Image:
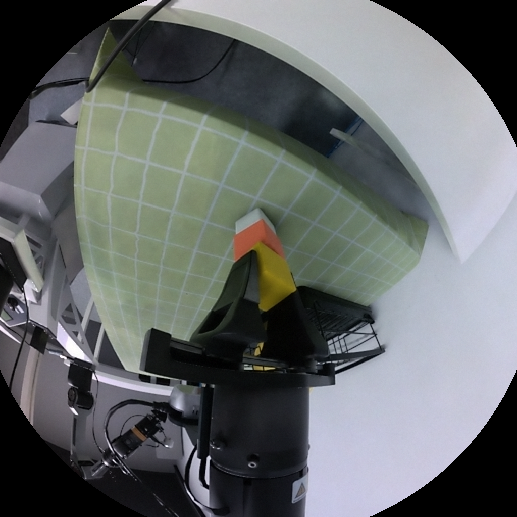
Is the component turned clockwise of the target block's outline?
No.

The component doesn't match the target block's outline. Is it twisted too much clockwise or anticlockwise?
anticlockwise

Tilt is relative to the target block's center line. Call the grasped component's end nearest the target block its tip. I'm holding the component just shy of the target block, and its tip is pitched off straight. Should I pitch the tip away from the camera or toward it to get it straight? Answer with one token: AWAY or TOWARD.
TOWARD

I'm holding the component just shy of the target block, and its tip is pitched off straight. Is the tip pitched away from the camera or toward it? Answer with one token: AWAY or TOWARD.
AWAY

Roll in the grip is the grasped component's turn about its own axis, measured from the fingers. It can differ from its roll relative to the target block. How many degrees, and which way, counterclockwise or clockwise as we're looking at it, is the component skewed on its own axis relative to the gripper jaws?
4.8 degrees clockwise

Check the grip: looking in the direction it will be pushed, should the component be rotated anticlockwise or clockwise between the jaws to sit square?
It should be rotated anticlockwise between the jaws.

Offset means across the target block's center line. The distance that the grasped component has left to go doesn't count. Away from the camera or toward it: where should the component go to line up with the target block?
Away from it

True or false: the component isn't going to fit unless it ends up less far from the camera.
False

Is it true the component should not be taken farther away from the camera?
No

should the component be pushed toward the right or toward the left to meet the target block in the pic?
toward the right
